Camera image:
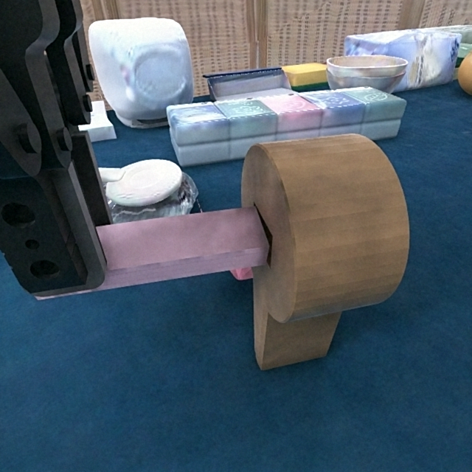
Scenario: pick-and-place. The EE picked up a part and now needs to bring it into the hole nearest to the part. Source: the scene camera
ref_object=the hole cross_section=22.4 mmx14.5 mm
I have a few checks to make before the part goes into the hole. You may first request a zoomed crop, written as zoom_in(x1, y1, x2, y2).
zoom_in(40, 110, 330, 400)
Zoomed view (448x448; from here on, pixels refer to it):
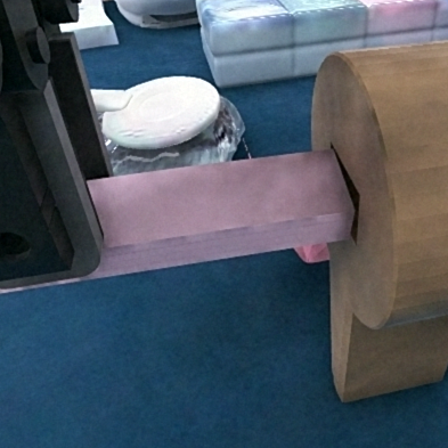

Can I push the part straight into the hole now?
No. Turn the part 14 deg counterclockwise, as seen from its back end. Then guide it straight in.

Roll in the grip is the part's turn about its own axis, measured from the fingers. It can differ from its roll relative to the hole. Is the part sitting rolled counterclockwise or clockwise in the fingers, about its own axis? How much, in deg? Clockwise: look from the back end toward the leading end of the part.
16 deg clockwise
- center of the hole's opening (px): x=343, y=192
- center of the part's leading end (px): x=340, y=193
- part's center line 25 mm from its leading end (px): x=234, y=208
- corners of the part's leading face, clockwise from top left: x=333, y=148, x=355, y=210, x=348, y=239, x=328, y=178
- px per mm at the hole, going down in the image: 4.3
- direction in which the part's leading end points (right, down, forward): [0.98, -0.13, 0.17]
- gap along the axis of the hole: 1 mm
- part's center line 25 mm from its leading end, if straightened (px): x=234, y=209
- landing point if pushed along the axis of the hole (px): x=343, y=192
